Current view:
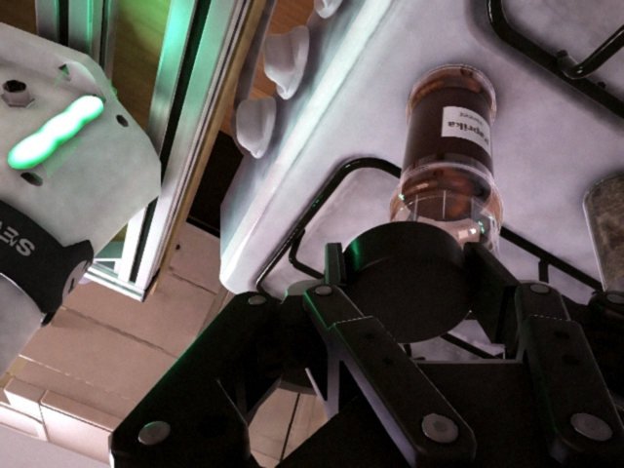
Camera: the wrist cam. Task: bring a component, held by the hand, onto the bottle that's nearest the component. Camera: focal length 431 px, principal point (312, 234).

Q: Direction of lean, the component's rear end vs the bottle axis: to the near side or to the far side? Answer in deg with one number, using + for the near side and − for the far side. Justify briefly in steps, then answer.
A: If it were straight, the component would be seen about 52° from end-on
It's seen about 45° from end-on
Its rear end leans 52 - 45 = 7° to the near side, so its leading end points to the far side
Final answer: +7
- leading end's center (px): (400, 269)
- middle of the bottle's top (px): (441, 254)
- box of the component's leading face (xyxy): [338, 220, 464, 310]
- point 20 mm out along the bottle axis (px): (439, 294)
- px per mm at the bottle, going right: 2.5
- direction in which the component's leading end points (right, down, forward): [0.04, -0.64, 0.77]
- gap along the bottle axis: 10.6 mm
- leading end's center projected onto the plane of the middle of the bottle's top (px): (402, 249)
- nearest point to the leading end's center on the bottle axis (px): (440, 275)
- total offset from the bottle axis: 15.7 mm
